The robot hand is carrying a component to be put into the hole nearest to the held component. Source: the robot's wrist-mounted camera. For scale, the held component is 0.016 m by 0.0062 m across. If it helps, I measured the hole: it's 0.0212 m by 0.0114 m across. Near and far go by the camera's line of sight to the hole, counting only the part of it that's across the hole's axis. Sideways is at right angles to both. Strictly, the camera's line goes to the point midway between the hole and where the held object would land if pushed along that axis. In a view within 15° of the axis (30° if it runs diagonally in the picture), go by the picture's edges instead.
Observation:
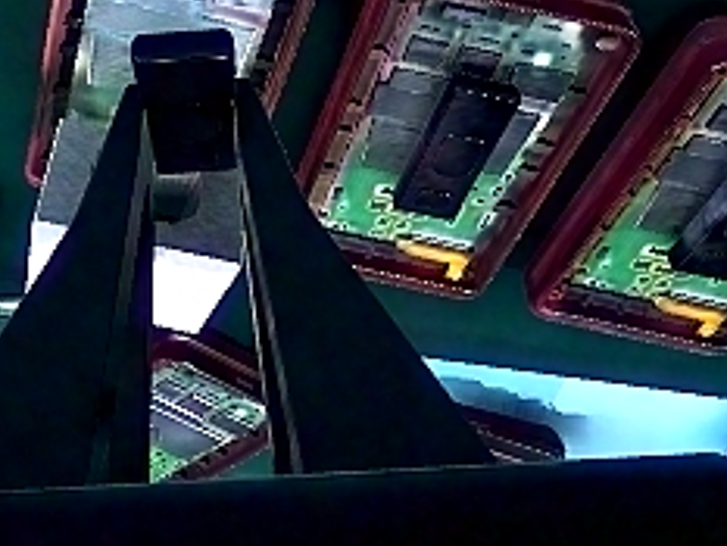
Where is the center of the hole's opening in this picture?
(144, 186)
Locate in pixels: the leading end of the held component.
(196, 161)
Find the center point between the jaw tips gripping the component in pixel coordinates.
(190, 100)
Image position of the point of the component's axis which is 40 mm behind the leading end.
(184, 61)
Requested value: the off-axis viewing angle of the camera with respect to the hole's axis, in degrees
21°
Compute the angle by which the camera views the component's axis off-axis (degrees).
22°
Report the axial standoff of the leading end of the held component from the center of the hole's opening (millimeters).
2.0 mm
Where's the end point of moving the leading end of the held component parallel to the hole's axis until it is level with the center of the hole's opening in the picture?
(194, 165)
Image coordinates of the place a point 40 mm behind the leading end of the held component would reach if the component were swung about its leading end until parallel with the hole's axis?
(239, 61)
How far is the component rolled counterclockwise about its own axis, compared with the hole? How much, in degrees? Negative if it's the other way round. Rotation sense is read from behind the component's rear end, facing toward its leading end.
12
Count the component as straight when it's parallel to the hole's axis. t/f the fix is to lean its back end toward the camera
false
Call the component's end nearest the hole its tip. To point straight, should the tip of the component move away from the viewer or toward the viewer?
toward
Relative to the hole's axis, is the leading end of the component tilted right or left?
Right
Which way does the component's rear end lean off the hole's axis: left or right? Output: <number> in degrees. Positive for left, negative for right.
12
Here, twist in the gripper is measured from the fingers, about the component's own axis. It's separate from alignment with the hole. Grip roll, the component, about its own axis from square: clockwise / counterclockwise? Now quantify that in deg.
Counterclockwise, 1°
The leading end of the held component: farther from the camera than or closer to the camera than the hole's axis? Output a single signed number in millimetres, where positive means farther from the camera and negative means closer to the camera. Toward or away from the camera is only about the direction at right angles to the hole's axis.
7.6
